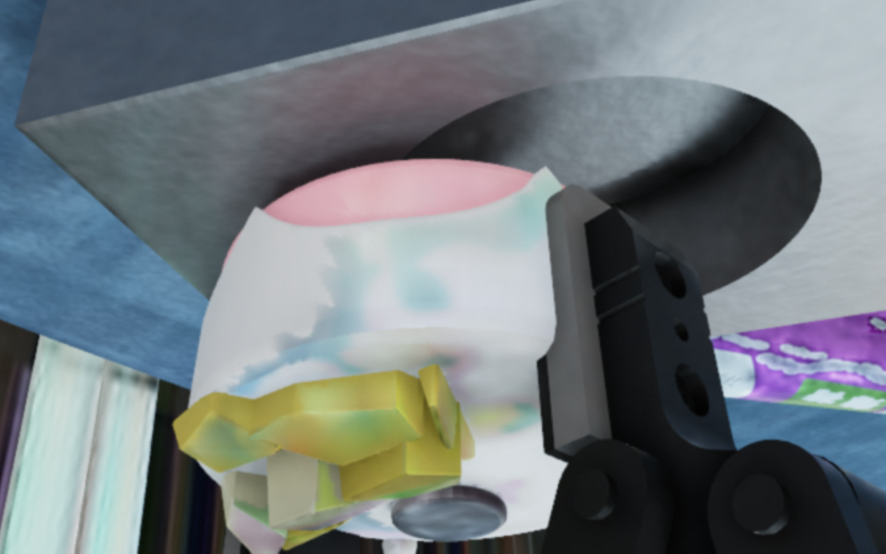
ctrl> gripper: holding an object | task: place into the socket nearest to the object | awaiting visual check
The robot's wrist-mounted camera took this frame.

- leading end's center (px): [433, 290]
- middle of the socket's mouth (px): [592, 223]
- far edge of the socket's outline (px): [586, 321]
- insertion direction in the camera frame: [-0.04, -0.85, 0.53]
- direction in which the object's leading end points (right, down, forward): [-0.01, -0.80, 0.60]
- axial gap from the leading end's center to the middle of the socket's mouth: 7.9 mm
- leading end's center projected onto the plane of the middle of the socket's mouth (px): [432, 249]
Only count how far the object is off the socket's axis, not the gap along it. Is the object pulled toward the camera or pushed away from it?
pushed
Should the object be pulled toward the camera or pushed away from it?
pulled
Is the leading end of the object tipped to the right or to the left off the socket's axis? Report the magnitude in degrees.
0.8° right
